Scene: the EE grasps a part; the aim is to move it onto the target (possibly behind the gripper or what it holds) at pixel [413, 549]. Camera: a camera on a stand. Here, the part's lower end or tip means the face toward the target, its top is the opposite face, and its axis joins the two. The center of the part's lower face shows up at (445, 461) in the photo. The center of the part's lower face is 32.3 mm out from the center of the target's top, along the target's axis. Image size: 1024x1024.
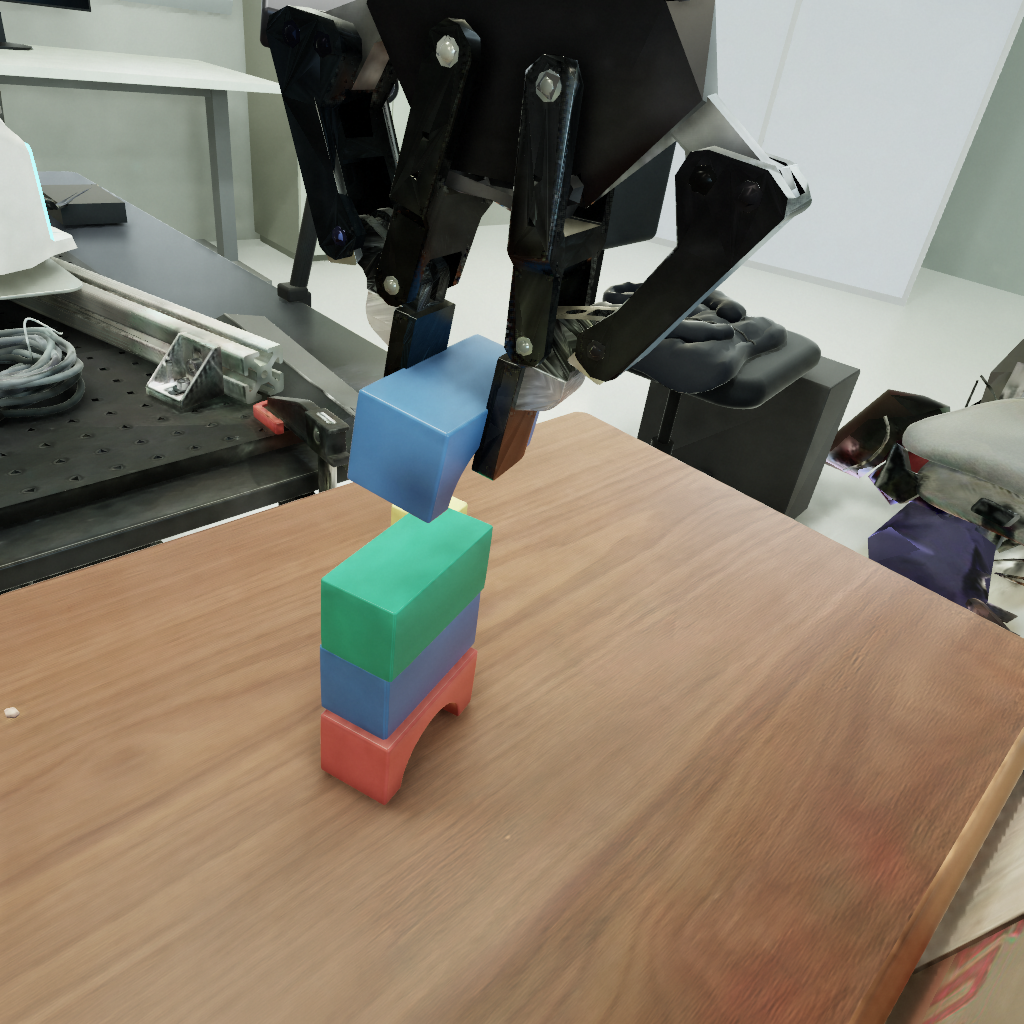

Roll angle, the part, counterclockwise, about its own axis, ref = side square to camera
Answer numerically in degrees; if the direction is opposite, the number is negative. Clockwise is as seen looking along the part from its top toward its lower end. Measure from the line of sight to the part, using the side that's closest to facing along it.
-27
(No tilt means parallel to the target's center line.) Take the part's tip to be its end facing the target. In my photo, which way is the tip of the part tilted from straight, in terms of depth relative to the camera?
Away from the camera
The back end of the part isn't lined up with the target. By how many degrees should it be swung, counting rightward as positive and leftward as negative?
-6°
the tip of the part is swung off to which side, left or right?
left
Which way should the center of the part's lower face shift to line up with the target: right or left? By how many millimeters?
Left, 8 mm
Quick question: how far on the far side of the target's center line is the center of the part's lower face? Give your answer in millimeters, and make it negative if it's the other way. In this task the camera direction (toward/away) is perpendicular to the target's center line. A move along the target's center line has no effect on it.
+3
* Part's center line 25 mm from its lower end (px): (460, 390)
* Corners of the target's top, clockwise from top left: (317, 578), (427, 497), (495, 525), (395, 615)
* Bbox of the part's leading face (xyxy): [345, 410, 530, 525]
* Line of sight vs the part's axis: 57°
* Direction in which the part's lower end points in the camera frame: [-0.23, 0.78, 0.58]
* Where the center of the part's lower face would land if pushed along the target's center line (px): (437, 546)
